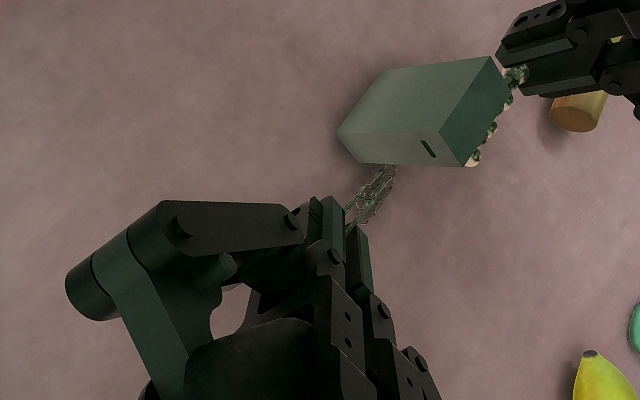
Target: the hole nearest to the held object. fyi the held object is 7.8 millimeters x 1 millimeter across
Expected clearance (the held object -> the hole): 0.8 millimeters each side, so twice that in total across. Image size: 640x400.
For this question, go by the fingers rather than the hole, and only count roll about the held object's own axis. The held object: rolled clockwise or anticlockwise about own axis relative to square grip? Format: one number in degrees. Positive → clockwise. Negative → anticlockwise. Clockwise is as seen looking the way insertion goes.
4
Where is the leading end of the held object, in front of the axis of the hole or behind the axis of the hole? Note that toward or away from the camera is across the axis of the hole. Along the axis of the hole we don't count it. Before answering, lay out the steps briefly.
Leading end at [374, 187], hole at [428, 149]
Gap along the axis ≈ 26.9 mm
Pushed straight in, it lands at [412, 132]
Its miss has a component of 5.1 px toward the viewer
Scale that way ≈ 1.35 px/mm
Offset = 5.1 / 1.35 = 3.8 mm
So: in front
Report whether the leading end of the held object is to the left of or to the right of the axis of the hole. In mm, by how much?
8.3 mm left
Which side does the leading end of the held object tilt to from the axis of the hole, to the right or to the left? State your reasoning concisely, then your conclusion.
Leading end at [374, 187]
10 mm back along its center line: [357, 207]
If it were straight, that would be at [358, 209]
The difference has a component of 1.8 px to the left
At about 2.89 px/mm, that's 1.8 / 2.89 = 0.6 mm
Its rear end leans asin(0.6 / 10) = 3° that way, so its leading end points to the right
So: right
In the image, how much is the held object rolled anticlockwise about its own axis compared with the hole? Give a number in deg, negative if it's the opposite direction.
4
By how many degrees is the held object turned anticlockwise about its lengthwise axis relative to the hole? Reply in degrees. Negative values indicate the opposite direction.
4
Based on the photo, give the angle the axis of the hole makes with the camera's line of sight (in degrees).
61
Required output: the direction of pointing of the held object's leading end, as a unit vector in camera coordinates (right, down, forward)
[0.60, -0.71, 0.37]
